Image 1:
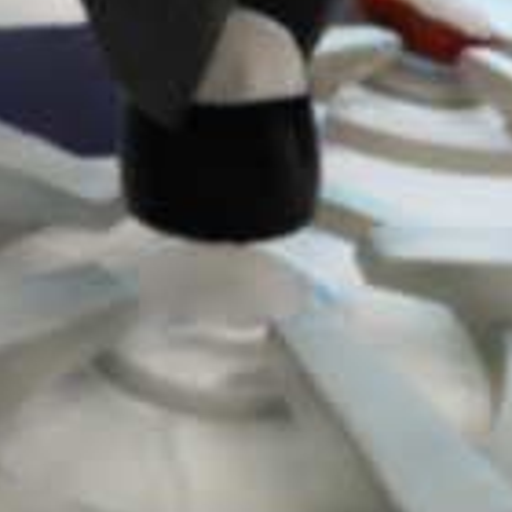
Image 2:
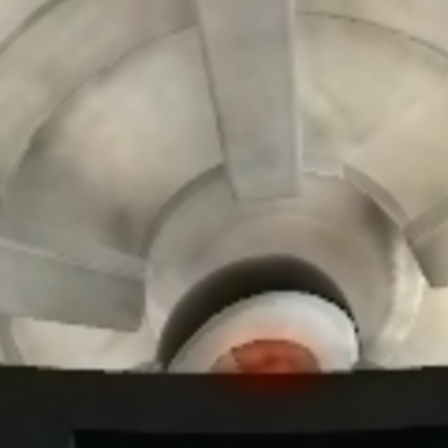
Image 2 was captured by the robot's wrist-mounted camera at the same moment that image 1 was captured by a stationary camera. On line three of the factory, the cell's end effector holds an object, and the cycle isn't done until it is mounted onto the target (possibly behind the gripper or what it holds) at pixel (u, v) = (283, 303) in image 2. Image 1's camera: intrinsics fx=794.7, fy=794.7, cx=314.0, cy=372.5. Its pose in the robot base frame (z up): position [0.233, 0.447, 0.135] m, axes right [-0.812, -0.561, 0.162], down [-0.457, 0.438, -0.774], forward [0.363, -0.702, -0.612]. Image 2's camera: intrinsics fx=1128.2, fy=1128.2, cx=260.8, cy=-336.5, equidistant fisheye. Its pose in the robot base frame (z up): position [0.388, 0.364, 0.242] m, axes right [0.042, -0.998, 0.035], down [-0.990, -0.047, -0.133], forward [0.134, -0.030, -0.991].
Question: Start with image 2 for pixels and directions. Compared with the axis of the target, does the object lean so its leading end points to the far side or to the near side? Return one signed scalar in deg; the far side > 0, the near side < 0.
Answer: +9

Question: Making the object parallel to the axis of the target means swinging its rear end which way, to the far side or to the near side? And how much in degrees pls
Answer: 9° to the far side

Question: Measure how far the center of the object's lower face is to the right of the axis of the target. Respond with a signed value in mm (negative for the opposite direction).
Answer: -6

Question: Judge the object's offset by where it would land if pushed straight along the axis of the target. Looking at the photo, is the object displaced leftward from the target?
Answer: Yes

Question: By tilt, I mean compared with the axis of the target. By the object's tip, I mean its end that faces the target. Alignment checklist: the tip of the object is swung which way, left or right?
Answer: left

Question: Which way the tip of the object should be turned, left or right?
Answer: It should be turned to the right.
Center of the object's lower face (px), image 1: [216, 209]
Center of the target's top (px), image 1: [228, 285]
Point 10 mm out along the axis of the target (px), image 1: [234, 235]
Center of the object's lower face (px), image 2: [251, 347]
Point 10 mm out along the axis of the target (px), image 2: [286, 328]
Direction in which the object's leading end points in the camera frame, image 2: [-0.10, 0.30, 0.95]
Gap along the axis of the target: 17 mm
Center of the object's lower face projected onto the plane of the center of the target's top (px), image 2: [248, 304]
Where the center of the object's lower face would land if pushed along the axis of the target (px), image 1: [207, 297]

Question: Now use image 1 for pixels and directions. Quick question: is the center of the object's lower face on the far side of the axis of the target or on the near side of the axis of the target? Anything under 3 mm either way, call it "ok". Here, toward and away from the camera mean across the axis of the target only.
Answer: Near side

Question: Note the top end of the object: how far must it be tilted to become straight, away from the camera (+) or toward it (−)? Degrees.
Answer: -9°
